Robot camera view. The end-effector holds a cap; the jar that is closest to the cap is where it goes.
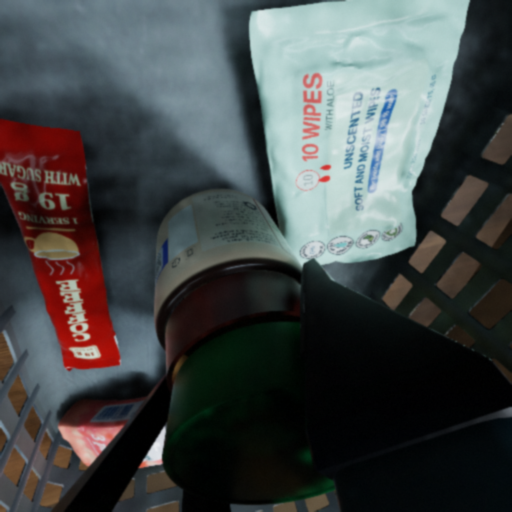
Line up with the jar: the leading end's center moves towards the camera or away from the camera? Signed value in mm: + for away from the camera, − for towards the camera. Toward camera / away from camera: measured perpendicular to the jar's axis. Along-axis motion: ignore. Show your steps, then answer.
Leading end at (271, 392), jar at (252, 366)
Gap along the axis ≈ 8.5 mm
Pushed straight on, it lands at (264, 369)
Its miss has a component of 6.8 px away from the camera
Scale that way ≈ 1.35 px/mm
Offset = 6.8 / 1.35 = 5.0 mm
So: -5.0

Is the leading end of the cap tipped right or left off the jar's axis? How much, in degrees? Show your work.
Leading end at (271, 392)
20 mm back along its center line: (280, 456)
If it were straight, that would be at (292, 458)
The difference has a component of 10.9 px left
At about 3.46 px/mm, that's 10.9 / 3.46 = 3.2 mm
Its rear end leans asin(3.2 / 20) = 9° that way, so its leading end points right
So: Right, 9°

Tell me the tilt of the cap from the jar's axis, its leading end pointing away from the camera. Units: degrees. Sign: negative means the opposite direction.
10

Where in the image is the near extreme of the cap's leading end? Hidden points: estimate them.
(256, 323)
